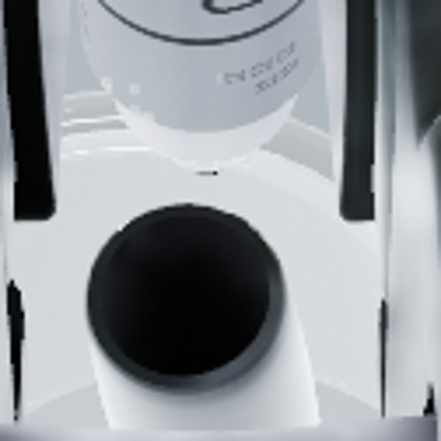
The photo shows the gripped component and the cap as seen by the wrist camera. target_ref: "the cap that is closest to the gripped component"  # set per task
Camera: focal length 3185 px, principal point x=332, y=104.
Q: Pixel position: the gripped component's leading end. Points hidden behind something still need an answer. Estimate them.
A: x=207, y=165

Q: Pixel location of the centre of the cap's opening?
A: x=184, y=295

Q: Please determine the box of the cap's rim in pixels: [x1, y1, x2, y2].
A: [99, 215, 269, 376]

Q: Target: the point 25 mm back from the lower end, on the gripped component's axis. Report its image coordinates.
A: x=203, y=13

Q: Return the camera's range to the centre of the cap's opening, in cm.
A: 25.1 cm

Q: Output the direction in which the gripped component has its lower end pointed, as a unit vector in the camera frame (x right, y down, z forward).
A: [-0.03, 0.40, 0.92]

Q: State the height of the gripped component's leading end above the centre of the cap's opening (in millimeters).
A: 27.6 mm

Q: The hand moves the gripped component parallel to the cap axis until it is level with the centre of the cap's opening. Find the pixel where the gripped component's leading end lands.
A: x=235, y=298

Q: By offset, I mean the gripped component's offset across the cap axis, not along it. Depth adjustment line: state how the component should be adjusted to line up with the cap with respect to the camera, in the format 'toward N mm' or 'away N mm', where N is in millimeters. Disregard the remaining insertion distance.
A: away 1.2 mm

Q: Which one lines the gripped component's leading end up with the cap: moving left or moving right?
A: left

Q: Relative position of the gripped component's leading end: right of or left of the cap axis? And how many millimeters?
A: right, 3.8 mm

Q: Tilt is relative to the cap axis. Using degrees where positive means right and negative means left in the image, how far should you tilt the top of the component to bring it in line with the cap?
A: -4°

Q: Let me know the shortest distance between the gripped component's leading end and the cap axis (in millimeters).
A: 4.0 mm
